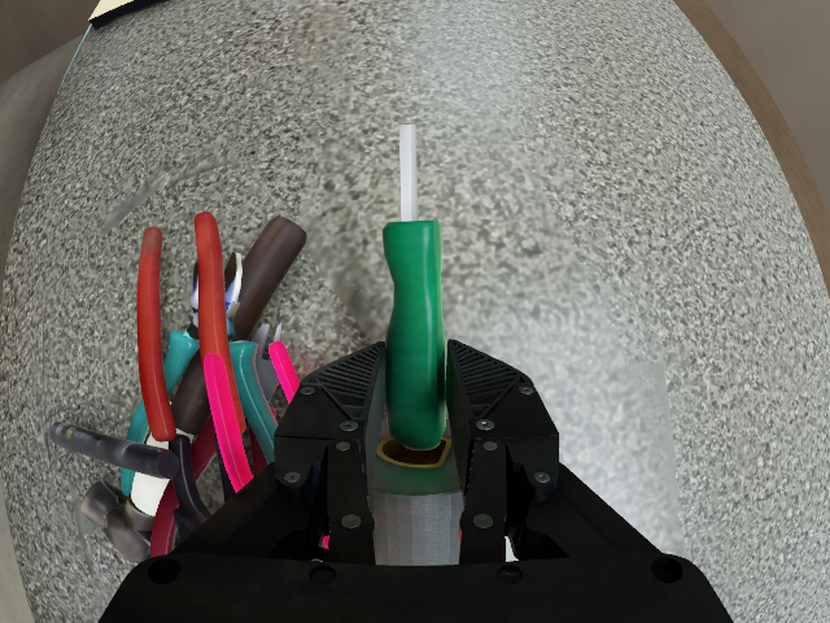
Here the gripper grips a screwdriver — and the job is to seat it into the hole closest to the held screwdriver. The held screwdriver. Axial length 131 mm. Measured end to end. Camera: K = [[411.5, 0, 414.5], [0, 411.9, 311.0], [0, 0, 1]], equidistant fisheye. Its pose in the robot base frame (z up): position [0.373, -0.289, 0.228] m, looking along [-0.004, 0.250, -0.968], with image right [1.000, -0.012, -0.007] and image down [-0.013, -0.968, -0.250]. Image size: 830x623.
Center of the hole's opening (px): [416, 449]
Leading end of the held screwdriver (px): [420, 444]
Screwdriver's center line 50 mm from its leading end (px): [416, 335]
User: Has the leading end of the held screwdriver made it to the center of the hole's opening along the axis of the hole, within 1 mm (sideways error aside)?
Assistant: Yes
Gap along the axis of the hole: 0 mm
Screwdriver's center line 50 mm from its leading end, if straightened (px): [418, 332]
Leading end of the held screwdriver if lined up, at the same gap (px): [416, 448]
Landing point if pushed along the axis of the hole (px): [420, 445]
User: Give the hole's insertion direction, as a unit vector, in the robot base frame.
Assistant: [0.00, -0.92, -0.39]
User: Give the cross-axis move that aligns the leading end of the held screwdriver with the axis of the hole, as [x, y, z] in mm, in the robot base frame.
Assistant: [-1.6, -1.6, 3.7]
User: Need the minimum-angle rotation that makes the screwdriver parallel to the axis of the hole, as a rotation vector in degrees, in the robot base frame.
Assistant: [-5, 0, -1]
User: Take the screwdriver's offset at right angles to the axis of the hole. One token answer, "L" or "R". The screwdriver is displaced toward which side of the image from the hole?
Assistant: R
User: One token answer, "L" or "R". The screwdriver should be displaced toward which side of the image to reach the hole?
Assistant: L
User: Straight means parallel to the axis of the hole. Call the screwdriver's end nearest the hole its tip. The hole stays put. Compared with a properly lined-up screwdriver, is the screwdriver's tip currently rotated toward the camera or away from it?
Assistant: The tip is rotated 5° away from the camera.
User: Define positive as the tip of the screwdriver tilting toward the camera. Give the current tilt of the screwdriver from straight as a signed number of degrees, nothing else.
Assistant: -5
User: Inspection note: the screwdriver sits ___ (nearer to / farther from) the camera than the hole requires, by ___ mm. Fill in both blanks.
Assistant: Farther from, 4 mm
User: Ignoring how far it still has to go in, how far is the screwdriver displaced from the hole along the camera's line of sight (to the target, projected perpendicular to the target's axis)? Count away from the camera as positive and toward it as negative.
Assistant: +4 mm
